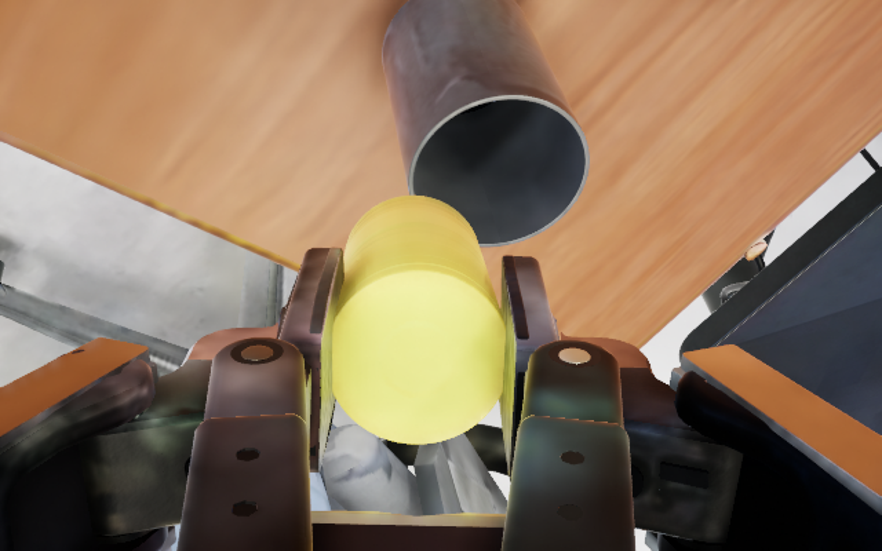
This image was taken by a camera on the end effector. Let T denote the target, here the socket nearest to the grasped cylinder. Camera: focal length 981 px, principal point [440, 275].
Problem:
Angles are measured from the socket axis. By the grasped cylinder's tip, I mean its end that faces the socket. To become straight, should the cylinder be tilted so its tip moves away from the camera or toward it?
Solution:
It should be tilted so its tip moves toward the camera.
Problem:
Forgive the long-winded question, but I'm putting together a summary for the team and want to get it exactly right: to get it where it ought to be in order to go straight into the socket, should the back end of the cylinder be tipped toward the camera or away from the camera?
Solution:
Away
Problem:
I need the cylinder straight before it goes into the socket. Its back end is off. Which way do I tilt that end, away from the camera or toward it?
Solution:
Away from the camera.
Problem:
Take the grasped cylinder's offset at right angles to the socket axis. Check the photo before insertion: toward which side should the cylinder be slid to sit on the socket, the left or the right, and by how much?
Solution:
The right, 24 mm
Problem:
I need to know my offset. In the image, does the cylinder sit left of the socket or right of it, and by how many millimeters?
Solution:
Left of it, 24 mm
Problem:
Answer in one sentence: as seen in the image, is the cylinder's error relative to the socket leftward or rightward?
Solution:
Its error is leftward.
